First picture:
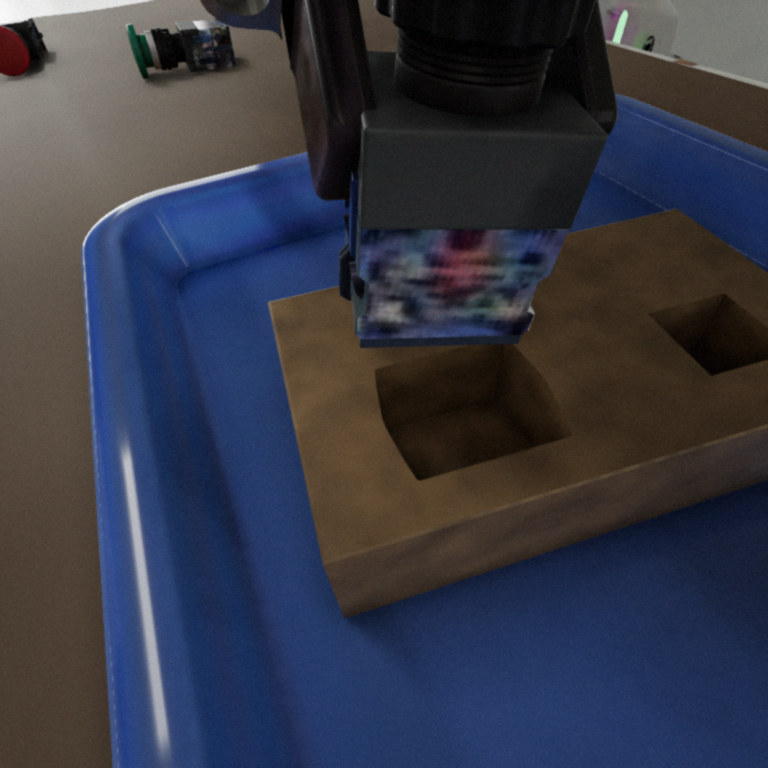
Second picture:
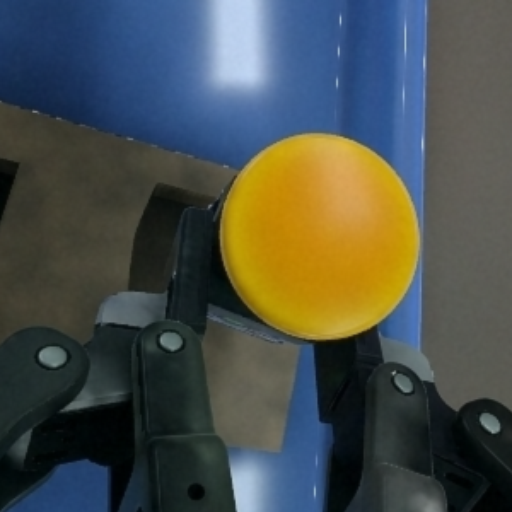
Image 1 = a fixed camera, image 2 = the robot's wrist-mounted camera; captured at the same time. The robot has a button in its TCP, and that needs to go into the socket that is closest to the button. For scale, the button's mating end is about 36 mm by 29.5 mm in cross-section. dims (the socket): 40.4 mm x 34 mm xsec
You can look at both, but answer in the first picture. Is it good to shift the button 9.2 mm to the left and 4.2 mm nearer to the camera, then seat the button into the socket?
No. That move goes the wrong way. Swing the button's tail end 8.0° to the left, pivoting on its leading end. Twist it 9.8° anticlockwise, as seen from its tail end. Shift the button 9.2 mm to the right and 4.2 mm nearer to the camera. Then guide it straight in.
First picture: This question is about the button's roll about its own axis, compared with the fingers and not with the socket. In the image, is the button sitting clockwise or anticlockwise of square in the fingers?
clockwise
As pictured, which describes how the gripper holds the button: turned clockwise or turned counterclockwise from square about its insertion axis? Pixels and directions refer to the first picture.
It's held turned clockwise from square.
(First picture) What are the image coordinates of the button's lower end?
(428, 297)
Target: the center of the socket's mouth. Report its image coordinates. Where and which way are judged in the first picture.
(466, 400)
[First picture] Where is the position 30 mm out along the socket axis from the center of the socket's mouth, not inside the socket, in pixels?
(475, 298)
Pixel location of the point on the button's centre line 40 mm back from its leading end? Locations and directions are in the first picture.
(468, 76)
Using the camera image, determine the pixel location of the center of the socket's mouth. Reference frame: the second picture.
(199, 248)
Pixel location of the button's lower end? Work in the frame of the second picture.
(241, 275)
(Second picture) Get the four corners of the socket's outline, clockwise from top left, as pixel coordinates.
(149, 179), (270, 212), (247, 316), (119, 290)
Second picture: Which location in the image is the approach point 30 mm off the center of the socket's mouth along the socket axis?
(227, 243)
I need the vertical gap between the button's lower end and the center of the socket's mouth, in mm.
26.7 mm
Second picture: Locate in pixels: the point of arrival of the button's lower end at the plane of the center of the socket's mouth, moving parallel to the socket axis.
(214, 277)
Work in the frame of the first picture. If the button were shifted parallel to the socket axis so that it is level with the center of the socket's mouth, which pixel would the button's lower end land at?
(428, 385)
